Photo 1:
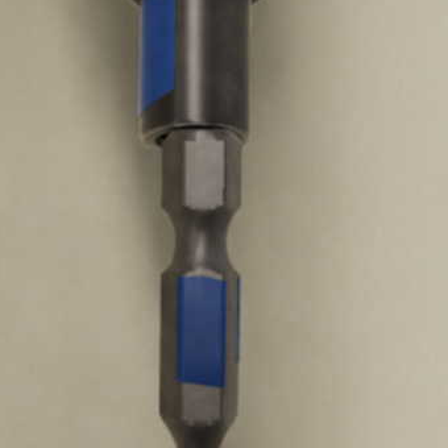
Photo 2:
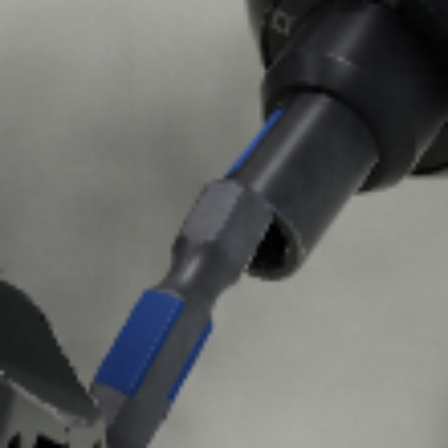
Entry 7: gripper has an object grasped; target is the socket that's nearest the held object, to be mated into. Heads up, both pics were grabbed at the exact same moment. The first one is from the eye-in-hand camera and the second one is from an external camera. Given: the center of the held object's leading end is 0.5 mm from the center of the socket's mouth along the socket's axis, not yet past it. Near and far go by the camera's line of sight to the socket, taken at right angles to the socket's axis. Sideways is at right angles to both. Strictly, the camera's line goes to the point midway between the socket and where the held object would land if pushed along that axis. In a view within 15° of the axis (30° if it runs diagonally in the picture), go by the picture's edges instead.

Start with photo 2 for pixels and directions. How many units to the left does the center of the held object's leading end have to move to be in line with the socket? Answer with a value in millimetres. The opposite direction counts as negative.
-3

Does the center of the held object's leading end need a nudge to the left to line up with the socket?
no

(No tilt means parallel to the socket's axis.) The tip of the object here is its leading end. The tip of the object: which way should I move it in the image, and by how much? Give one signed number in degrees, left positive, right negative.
-7.0°

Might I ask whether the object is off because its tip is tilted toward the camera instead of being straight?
Yes

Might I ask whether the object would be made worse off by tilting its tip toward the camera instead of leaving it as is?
Yes

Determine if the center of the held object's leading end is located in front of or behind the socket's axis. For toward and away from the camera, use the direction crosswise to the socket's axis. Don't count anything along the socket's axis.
in front

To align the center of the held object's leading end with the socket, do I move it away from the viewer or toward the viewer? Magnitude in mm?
away, 4 mm
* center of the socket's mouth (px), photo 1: [194, 141]
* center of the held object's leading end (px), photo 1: [201, 131]
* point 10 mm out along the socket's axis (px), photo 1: [193, 246]
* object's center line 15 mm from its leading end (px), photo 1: [199, 299]
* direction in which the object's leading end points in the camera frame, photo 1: [0.00, -1.00, -0.08]
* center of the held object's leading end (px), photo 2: [241, 199]
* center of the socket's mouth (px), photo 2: [251, 238]
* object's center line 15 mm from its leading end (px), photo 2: [164, 337]
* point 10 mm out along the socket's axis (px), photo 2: [196, 312]
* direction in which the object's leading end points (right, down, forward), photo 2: [0.39, -0.75, 0.53]
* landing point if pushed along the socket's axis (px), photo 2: [244, 196]
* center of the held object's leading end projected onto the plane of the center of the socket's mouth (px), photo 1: [201, 126]
